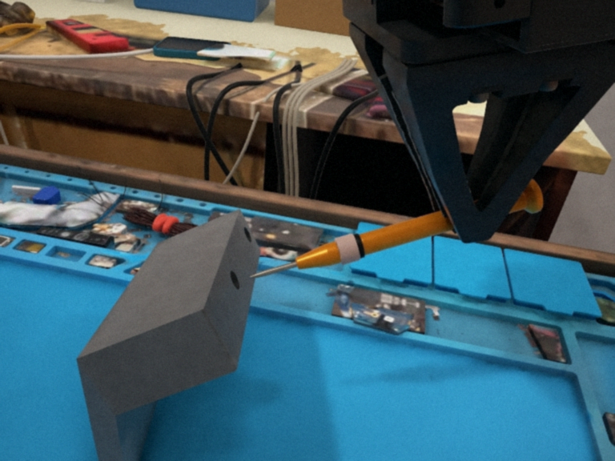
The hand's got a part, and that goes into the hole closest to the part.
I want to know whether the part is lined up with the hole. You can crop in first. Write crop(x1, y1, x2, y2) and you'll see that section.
crop(200, 220, 320, 340)
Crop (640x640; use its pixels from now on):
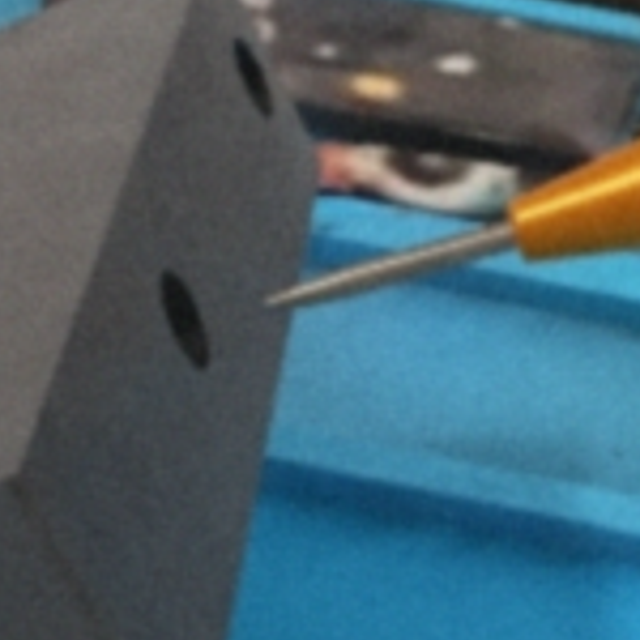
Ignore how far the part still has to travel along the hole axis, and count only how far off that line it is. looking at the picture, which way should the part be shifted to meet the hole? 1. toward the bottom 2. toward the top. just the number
2
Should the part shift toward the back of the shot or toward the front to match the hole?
Toward the front
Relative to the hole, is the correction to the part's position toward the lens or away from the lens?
Toward the lens
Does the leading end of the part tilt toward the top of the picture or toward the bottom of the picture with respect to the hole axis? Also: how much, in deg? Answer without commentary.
5 degrees up
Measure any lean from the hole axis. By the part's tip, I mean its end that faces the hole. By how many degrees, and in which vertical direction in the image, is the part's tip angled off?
5° up
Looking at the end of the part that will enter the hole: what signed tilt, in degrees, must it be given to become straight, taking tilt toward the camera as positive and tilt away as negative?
-10°
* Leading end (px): (264, 306)
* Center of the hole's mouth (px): (185, 320)
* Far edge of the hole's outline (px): (199, 314)
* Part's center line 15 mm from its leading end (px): (473, 245)
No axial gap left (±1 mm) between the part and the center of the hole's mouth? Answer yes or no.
No
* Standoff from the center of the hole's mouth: 4.7 mm
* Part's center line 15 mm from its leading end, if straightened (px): (463, 228)
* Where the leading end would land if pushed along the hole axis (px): (203, 330)
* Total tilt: 11 degrees
